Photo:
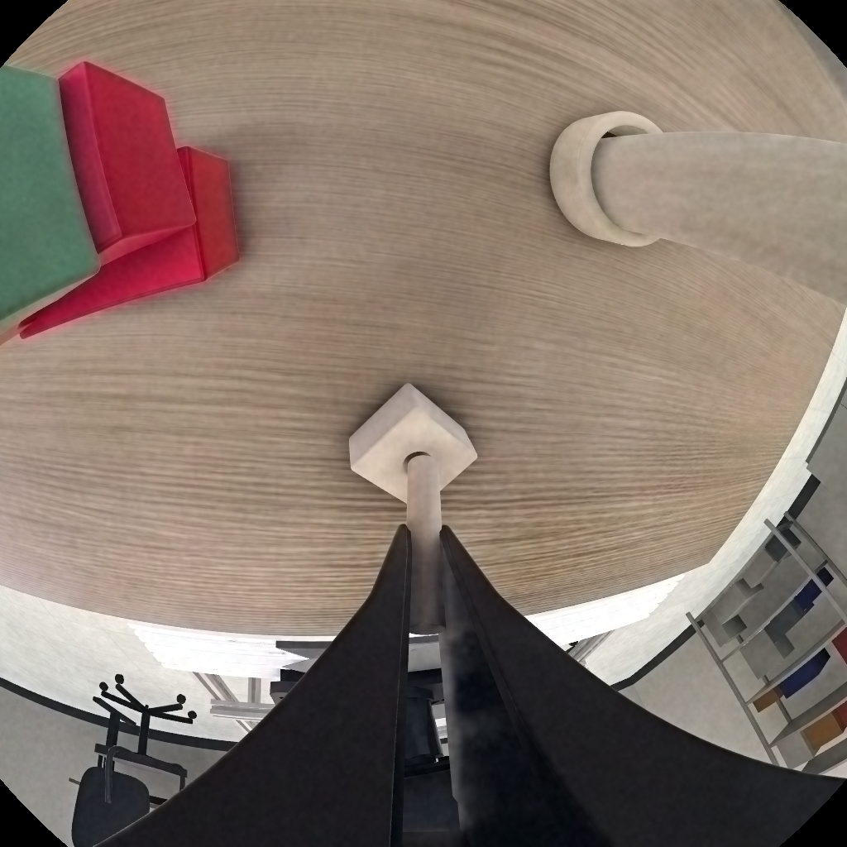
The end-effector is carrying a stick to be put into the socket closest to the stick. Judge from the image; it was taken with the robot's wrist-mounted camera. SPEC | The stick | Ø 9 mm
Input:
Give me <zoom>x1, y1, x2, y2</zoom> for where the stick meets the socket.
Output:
<zoom>350, 420, 510, 580</zoom>
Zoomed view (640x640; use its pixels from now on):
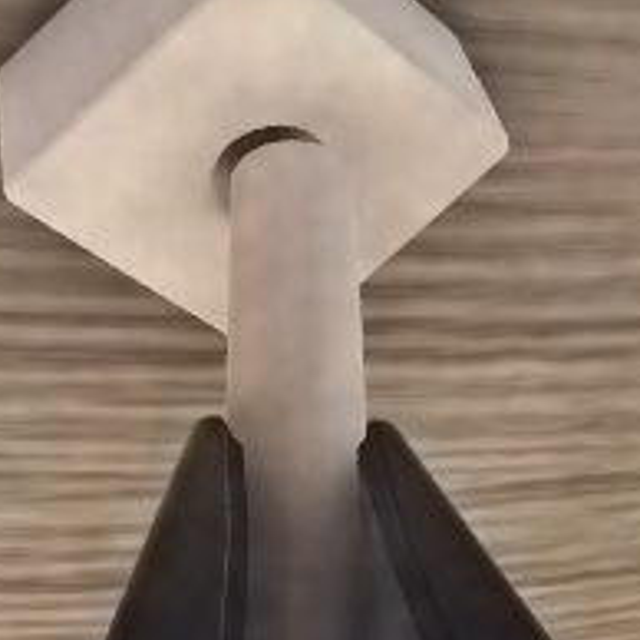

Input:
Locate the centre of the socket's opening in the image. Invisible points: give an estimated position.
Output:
(272, 179)

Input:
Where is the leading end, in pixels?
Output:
(292, 178)

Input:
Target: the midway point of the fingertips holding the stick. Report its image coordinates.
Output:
(283, 453)

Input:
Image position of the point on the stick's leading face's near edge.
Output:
(278, 138)

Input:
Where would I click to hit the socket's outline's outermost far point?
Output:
(286, 223)

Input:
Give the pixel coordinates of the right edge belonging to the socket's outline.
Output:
(331, 161)

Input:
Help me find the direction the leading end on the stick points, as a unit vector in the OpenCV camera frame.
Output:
[-0.01, -0.68, 0.73]

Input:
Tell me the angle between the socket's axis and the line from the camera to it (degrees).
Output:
39.9°

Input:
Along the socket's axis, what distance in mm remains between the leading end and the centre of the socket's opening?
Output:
6 mm

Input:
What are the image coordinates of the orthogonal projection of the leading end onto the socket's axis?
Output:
(286, 225)

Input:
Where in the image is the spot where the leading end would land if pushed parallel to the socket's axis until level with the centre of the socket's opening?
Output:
(277, 133)

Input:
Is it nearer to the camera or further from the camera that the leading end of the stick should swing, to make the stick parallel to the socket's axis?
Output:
Further

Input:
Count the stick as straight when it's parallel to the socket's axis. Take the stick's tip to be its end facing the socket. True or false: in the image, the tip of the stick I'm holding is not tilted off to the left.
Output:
True

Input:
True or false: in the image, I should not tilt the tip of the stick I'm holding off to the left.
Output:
False

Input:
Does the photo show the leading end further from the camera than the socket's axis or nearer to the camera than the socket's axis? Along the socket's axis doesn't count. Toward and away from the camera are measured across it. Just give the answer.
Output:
Nearer

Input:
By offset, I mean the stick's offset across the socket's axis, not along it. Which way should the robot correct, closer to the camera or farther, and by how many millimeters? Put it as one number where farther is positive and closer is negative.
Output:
+4 mm
